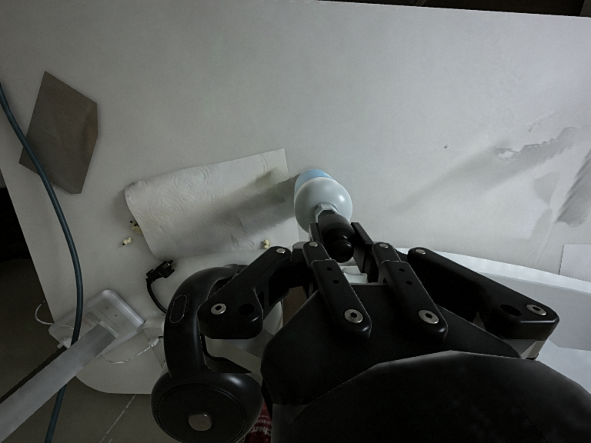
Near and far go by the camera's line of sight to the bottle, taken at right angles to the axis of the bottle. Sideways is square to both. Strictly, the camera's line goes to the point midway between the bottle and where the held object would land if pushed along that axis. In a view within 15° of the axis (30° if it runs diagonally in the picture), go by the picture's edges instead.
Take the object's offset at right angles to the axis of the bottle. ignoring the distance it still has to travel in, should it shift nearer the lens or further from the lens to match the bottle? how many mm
further from the lens, 1.6 mm

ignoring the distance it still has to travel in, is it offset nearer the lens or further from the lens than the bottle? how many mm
nearer the lens, 1.6 mm

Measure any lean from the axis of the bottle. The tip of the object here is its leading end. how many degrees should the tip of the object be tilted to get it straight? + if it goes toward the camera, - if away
-5°
